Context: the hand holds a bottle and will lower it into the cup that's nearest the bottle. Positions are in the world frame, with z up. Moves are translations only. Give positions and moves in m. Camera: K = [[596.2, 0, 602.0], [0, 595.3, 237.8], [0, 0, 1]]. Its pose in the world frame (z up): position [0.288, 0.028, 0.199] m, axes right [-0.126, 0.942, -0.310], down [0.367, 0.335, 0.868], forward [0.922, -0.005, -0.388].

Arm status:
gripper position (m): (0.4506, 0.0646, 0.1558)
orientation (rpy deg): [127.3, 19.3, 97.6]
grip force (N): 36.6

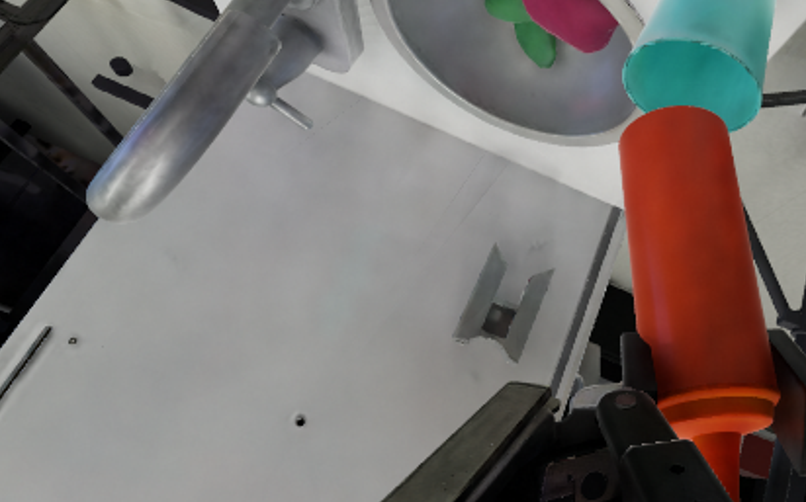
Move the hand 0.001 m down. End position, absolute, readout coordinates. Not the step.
(0.4506, 0.0646, 0.1548)
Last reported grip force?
36.6 N
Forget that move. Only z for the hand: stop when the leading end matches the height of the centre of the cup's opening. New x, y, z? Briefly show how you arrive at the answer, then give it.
Now at (0.4506, 0.0646, 0.1558)
Move by (0.0000, 0.0000, -0.0211)
x: 0.4506 + 0.0000 = 0.4506
y: 0.0646 + 0.0000 = 0.0646
z: 0.1558 - 0.0211 = 0.1347
Final answer: (0.4506, 0.0646, 0.1347)
